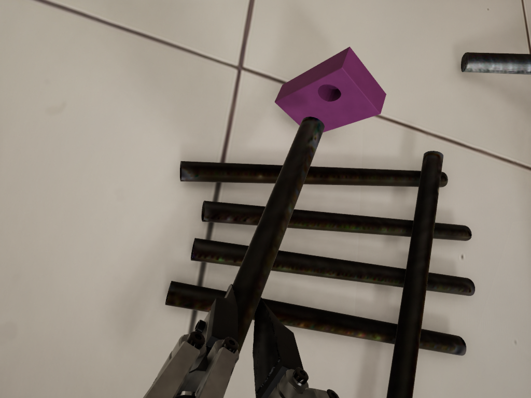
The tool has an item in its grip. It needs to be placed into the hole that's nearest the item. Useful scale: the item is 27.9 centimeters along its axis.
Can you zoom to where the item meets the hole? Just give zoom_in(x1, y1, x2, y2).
zoom_in(230, 50, 380, 200)
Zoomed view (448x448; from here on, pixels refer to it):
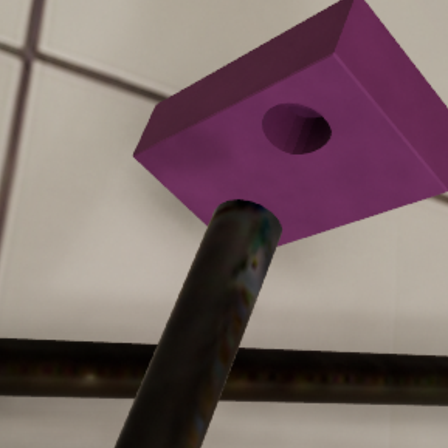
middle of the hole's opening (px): (296, 130)
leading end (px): (247, 225)
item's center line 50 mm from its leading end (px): (185, 380)
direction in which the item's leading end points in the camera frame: [0.36, -0.83, 0.43]
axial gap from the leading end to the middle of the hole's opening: 34.7 mm
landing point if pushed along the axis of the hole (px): (286, 125)
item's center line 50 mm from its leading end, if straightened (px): (183, 389)
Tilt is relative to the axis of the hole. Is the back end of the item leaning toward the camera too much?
Yes
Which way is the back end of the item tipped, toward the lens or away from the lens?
Toward the lens
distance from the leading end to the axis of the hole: 3.0 mm
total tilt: 5.2°
